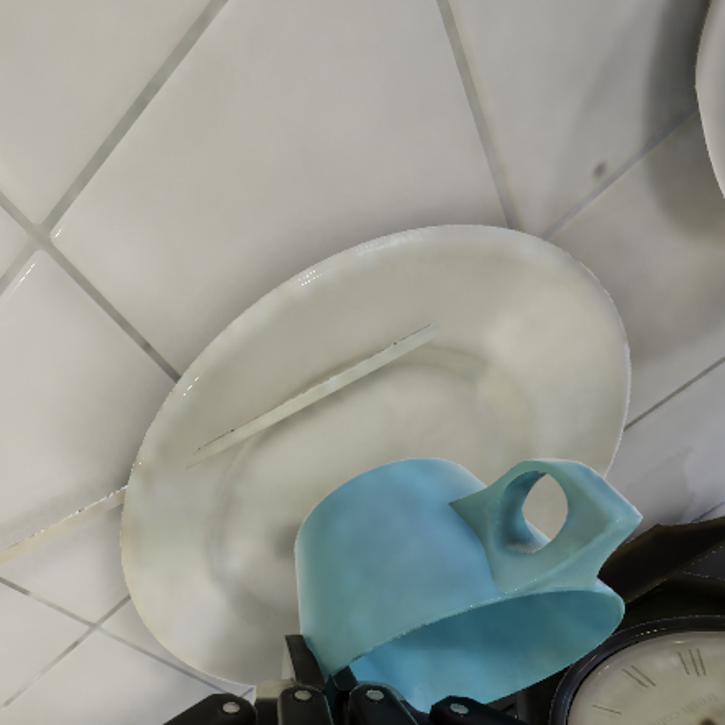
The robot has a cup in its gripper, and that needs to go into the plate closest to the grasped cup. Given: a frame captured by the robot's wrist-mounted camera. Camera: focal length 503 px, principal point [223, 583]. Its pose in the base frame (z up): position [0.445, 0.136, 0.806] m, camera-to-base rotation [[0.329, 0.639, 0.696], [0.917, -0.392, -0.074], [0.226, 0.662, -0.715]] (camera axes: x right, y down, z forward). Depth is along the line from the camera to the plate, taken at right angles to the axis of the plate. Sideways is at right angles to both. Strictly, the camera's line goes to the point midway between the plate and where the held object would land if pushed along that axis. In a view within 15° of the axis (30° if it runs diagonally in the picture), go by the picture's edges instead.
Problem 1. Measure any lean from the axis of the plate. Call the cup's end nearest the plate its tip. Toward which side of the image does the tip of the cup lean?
Right
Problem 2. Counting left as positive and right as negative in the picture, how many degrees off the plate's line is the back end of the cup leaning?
9°
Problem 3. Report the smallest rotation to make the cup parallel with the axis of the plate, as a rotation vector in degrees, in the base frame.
[-6, -11, 0]
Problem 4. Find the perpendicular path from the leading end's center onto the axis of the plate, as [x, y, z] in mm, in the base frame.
[13.8, 1.2, 0.0]
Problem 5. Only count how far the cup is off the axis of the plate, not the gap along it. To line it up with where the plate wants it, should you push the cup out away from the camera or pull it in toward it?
Push out
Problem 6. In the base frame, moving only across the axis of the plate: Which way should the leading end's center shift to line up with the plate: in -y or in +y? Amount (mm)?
+y, 1.2 mm
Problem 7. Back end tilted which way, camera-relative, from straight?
Away from the camera.
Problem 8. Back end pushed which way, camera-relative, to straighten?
Toward the camera.
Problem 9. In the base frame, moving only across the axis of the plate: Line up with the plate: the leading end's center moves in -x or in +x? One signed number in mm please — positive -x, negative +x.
-13.8
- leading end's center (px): [381, 524]
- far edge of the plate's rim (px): [455, 633]
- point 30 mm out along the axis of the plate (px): [414, 583]
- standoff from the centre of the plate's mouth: 8.1 mm
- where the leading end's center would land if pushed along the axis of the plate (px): [372, 512]
